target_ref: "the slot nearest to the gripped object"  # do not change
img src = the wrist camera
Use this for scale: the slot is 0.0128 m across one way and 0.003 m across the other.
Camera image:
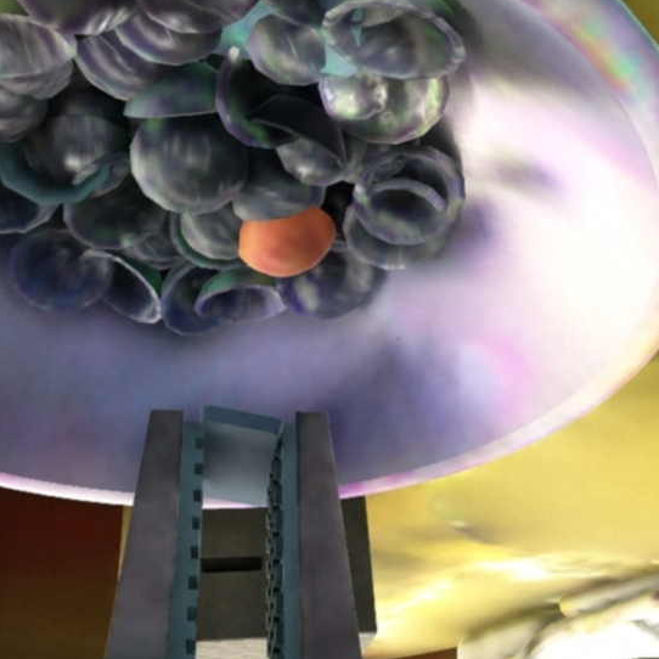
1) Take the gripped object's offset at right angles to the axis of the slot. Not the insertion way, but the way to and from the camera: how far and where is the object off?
3.2 mm too far from the camera

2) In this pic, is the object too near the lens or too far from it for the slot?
Too far

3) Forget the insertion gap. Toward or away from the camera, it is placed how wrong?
Too far away from the camera

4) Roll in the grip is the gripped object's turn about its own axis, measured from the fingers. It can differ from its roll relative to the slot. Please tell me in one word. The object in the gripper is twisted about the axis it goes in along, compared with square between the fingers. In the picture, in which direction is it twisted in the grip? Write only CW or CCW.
CW

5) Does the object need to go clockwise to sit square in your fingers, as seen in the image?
No

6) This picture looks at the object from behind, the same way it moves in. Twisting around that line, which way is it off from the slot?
Clockwise.

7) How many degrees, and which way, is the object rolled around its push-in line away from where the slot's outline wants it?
13° clockwise.

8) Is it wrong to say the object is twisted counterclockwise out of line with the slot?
Yes
